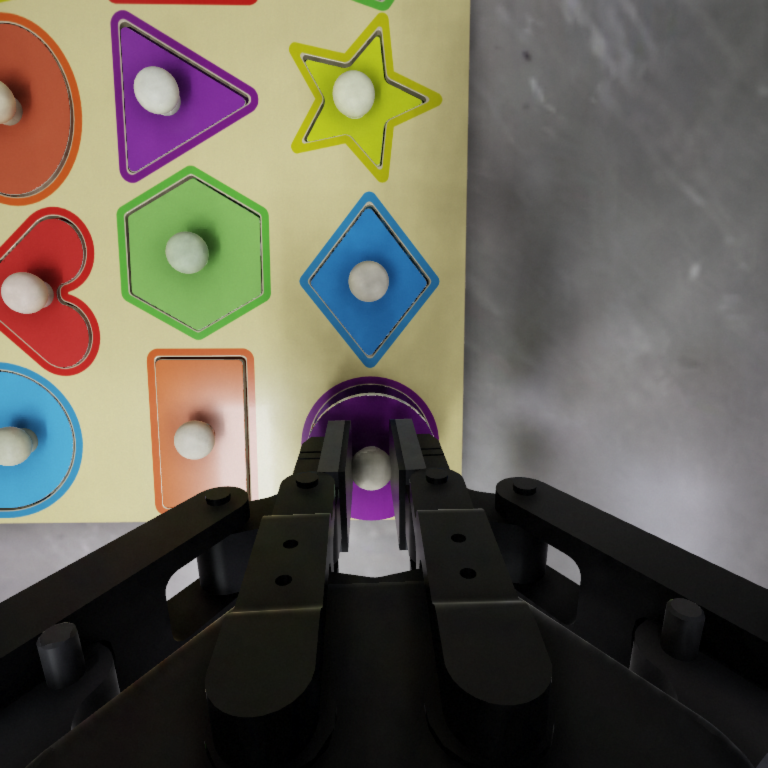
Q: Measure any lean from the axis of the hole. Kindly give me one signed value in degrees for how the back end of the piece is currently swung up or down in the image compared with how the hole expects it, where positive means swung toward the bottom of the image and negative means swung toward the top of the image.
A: +5°
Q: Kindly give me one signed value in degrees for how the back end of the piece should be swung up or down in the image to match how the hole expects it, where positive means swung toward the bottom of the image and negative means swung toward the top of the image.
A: -5°
